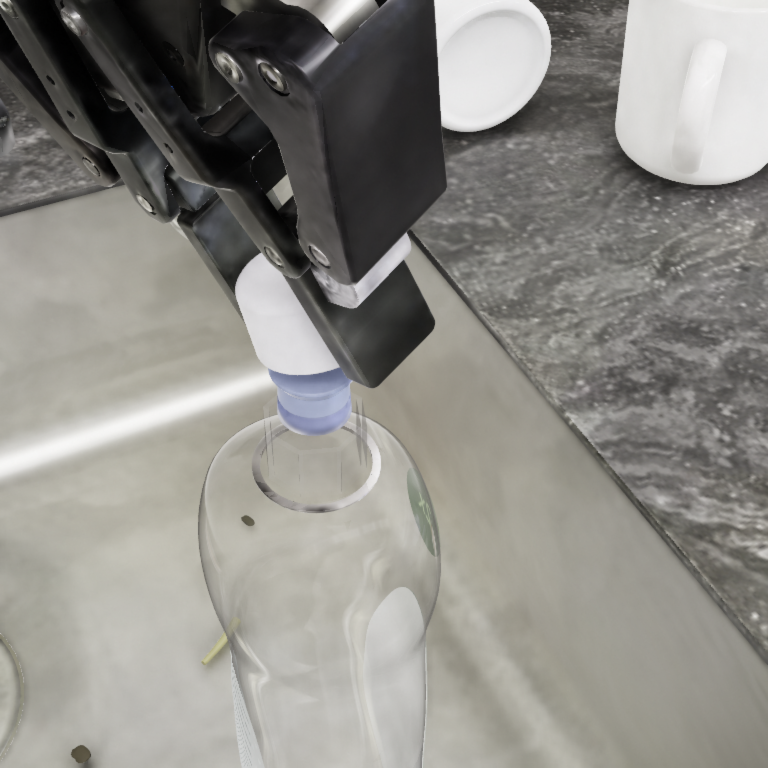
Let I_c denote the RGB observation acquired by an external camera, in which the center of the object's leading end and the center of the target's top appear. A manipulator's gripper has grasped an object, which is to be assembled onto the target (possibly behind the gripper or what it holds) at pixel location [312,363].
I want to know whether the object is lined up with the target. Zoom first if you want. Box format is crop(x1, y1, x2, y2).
crop(210, 250, 410, 450)
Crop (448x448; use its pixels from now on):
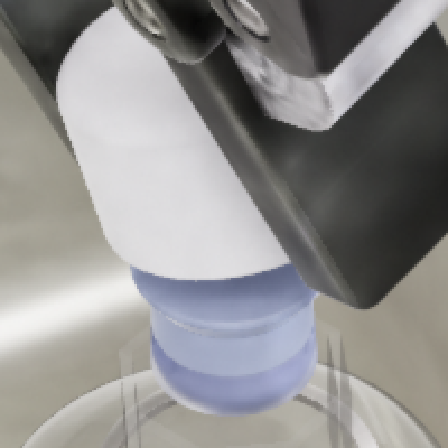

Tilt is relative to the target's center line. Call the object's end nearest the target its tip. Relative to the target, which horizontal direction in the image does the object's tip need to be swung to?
Left

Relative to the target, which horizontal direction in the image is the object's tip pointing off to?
Right

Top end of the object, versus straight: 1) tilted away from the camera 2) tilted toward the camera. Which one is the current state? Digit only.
1

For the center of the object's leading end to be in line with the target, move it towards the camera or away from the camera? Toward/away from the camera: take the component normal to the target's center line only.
Towards

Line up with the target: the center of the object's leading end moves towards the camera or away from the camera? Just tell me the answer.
Towards

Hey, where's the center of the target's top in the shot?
(230, 253)

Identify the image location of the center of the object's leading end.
(253, 183)

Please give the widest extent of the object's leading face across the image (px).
313 px

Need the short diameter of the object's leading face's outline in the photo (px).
169 px

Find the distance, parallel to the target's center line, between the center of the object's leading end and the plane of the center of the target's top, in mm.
6.3 mm

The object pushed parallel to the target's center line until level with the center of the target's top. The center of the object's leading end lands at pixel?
(254, 228)

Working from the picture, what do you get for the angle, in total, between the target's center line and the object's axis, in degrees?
16°
